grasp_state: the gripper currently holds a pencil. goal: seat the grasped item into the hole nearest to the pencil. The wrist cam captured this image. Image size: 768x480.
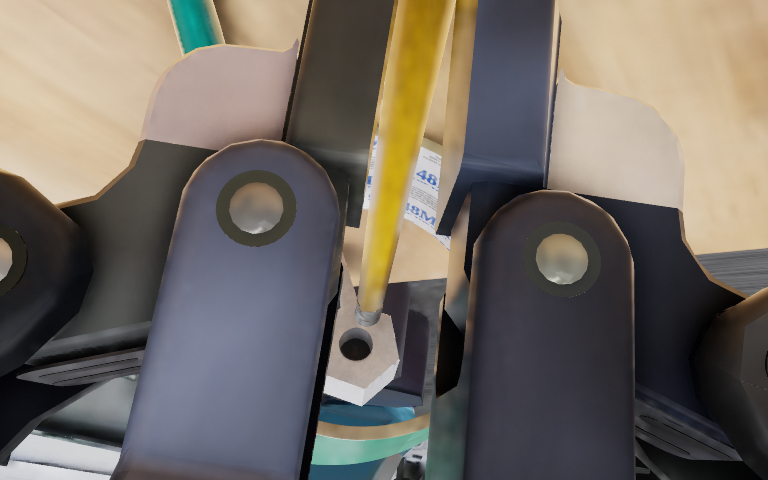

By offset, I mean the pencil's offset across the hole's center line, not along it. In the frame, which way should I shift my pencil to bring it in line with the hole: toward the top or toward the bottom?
top
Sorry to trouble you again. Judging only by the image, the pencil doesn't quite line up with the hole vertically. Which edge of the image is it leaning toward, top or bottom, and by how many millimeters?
Bottom, 2.1 mm
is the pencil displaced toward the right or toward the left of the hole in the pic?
toward the right
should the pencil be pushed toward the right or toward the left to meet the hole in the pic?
toward the left
